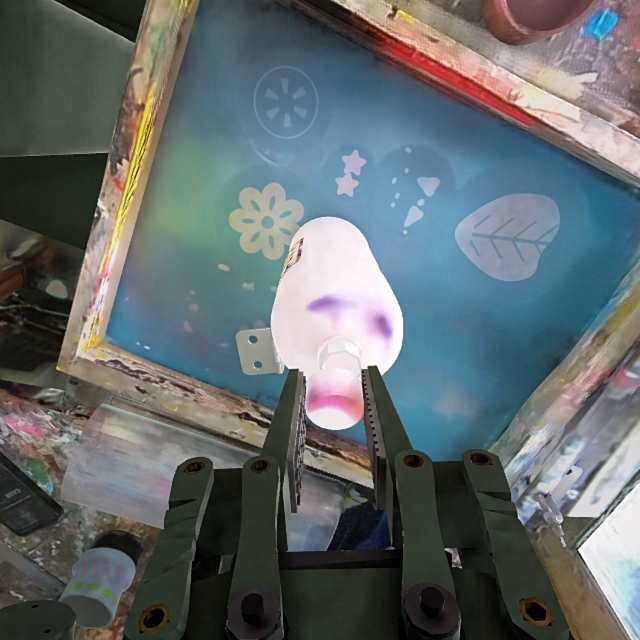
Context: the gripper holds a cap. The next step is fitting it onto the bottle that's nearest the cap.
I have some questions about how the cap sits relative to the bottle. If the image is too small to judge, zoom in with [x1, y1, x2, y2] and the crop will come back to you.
[290, 330, 390, 430]
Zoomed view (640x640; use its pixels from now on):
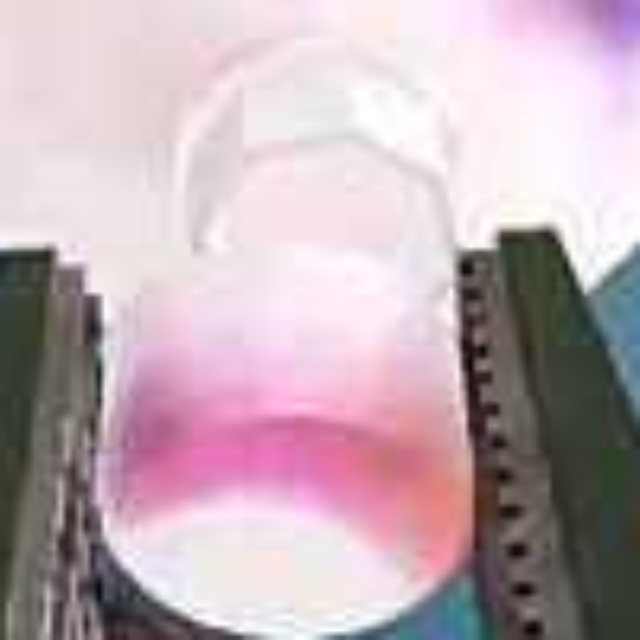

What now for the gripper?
Tilt the cap's rear end 14° toward the camera, pivoting on its leading end. Move the cap 4 mm right and 3 mm toward the camera. Then push it straight on.

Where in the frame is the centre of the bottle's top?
(326, 252)

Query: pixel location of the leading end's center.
(280, 370)

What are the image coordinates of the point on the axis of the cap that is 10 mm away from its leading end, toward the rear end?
(285, 470)

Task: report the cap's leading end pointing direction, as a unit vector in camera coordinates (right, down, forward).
[0.00, -0.59, 0.80]

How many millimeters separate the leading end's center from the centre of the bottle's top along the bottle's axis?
12 mm

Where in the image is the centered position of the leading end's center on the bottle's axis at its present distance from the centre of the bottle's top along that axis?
(332, 333)

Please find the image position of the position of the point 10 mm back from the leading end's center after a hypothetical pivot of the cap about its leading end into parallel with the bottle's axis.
(283, 445)

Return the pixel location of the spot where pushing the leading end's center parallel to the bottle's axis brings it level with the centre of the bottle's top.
(277, 287)
